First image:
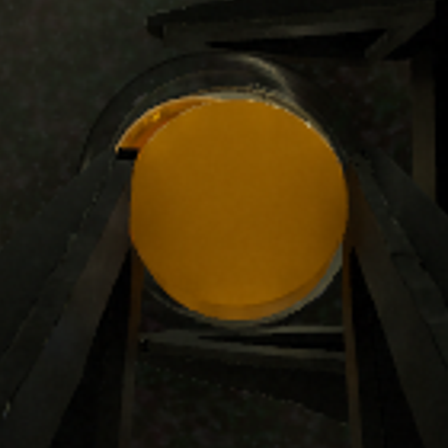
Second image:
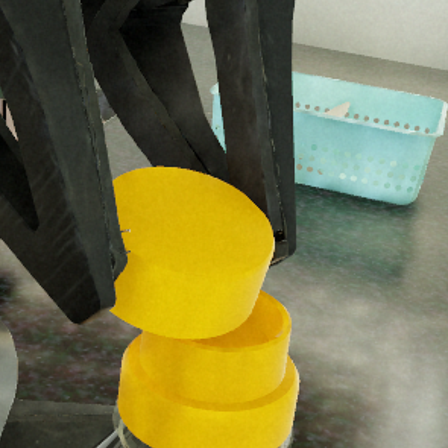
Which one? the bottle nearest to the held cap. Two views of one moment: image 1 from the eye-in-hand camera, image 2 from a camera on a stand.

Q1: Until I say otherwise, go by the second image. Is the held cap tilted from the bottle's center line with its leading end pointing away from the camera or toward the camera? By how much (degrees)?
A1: 11.7° away

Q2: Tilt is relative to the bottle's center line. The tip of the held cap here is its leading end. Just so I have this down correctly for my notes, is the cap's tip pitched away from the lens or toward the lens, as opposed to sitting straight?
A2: Away

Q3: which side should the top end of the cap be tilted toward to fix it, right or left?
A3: left

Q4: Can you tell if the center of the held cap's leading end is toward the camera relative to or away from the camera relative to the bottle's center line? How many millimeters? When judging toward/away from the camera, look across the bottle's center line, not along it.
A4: 0.7 mm toward

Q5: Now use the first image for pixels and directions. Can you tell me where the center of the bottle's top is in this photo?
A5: (192,186)

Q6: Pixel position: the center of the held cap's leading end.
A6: (237,221)

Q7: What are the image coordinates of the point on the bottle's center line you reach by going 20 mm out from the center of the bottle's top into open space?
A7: (177,181)

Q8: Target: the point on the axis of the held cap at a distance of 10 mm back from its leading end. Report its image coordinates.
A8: (236,203)

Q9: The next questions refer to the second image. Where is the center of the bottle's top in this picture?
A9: (219,310)

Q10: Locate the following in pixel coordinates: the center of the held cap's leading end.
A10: (170,277)

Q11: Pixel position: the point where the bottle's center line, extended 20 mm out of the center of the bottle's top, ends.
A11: (235,201)

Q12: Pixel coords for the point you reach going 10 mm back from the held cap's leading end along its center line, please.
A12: (184,230)

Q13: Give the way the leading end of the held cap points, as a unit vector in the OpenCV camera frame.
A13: [-0.24, 0.72, 0.65]

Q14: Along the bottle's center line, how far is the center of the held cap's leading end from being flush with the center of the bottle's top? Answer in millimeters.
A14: 5.4 mm

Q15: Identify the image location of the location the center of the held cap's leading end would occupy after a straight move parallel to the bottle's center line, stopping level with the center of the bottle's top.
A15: (167,305)

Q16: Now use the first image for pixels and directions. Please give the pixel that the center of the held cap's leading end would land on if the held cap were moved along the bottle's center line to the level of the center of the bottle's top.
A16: (239,220)
